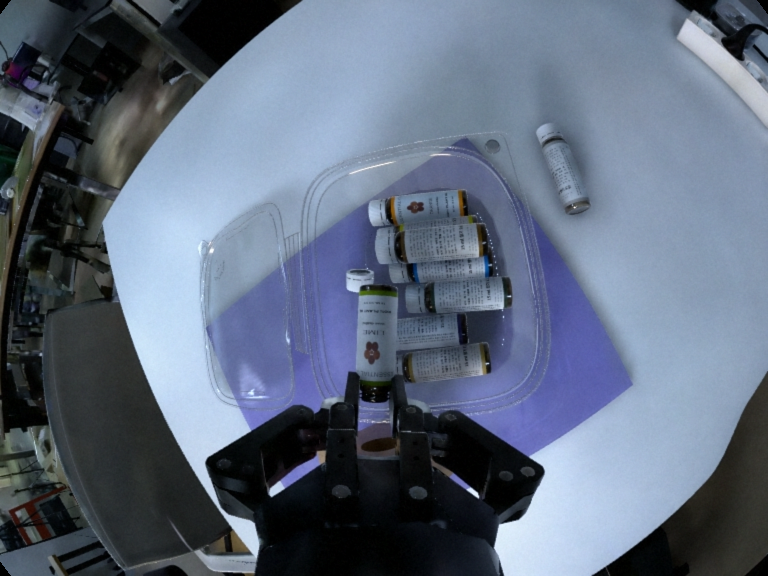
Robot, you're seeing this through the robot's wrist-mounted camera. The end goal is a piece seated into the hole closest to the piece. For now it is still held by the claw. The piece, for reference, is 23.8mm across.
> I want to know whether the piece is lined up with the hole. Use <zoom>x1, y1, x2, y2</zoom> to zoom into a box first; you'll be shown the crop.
<zoom>210, 220, 480, 490</zoom>
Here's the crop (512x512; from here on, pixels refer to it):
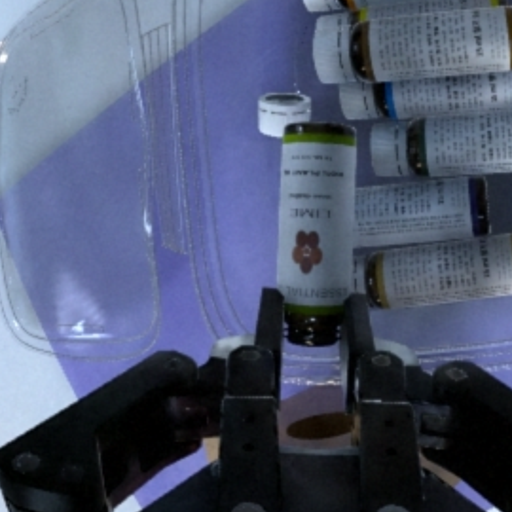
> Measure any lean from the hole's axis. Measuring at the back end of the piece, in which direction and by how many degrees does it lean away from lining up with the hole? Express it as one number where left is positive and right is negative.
-11°
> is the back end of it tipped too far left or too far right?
right
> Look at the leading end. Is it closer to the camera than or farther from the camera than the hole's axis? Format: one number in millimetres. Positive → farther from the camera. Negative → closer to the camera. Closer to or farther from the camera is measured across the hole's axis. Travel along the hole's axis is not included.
-4.1
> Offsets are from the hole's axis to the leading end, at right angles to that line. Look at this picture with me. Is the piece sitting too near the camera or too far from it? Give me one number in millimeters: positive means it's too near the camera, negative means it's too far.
+4.1 mm
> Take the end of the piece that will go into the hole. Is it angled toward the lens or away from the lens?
Away from the lens
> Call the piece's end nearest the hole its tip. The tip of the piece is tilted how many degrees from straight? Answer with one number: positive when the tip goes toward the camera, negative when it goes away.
-3°
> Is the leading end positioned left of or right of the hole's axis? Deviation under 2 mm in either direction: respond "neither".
neither
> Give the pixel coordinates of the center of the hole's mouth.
[325, 425]
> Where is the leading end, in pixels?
[311, 341]
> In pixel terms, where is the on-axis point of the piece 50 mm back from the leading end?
[317, 187]
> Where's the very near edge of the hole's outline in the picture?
[328, 438]
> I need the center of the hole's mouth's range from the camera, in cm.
21.4 cm
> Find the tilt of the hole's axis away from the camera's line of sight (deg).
72 deg
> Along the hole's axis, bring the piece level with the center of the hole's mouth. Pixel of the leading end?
[326, 428]
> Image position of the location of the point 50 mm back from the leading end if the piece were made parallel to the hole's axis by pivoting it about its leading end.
[287, 189]
